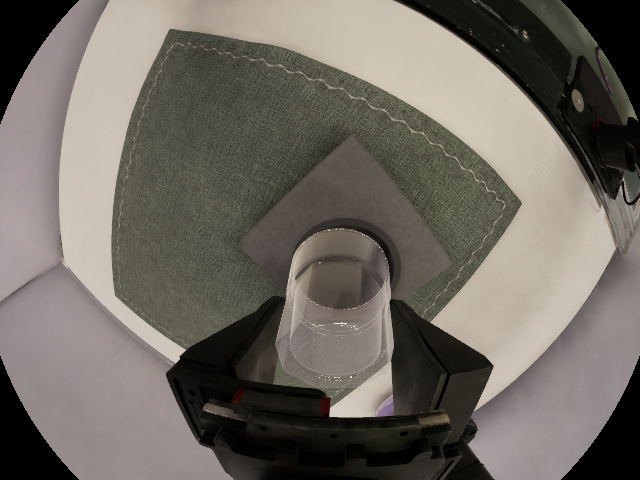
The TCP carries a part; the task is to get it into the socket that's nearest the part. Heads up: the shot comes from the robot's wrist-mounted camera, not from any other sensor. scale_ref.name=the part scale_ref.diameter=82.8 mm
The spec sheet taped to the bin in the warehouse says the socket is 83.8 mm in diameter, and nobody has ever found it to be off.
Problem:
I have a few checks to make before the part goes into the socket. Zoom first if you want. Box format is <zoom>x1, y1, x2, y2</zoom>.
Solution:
<zoom>230, 200, 470, 440</zoom>
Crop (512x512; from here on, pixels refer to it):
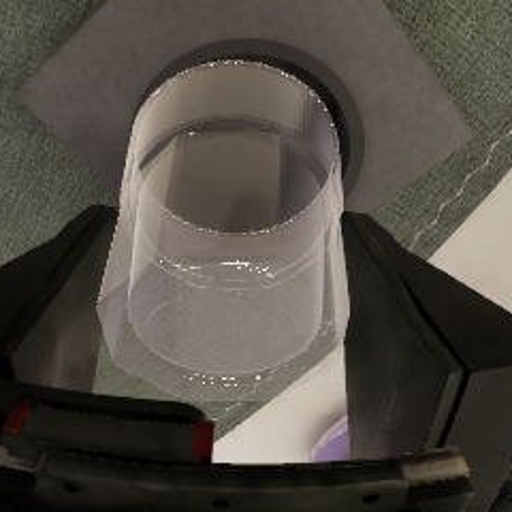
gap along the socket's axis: 3 mm
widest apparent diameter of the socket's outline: 206 px
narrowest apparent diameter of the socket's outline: 182 px
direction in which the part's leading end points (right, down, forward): [0.10, -0.41, 0.91]
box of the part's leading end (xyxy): [130, 60, 338, 235]
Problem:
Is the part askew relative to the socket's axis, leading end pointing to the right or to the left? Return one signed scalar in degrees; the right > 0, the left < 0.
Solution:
-0.9
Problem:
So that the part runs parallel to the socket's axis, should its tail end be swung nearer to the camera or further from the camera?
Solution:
nearer
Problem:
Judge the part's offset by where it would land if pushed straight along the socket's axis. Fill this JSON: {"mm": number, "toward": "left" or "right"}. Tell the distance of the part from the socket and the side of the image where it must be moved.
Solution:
{"mm": 5, "toward": "right"}
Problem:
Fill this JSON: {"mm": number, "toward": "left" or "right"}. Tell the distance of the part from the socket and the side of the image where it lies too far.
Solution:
{"mm": 5, "toward": "left"}
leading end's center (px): (234, 157)
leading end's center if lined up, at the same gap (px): (246, 158)
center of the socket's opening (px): (246, 154)
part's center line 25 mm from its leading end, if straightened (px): (231, 191)
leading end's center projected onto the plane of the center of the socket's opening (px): (234, 153)
